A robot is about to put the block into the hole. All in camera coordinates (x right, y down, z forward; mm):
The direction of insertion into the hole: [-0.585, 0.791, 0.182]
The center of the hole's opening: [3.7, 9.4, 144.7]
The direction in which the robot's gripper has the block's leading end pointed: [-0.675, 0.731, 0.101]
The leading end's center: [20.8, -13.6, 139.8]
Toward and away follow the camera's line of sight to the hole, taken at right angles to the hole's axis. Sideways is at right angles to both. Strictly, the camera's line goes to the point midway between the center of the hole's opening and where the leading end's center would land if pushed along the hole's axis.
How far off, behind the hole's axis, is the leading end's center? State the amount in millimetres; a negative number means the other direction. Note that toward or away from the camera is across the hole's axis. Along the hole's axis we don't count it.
+0.4

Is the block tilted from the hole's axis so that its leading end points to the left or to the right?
Left

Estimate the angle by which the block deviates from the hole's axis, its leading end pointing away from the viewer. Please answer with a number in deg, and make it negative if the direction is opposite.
-5
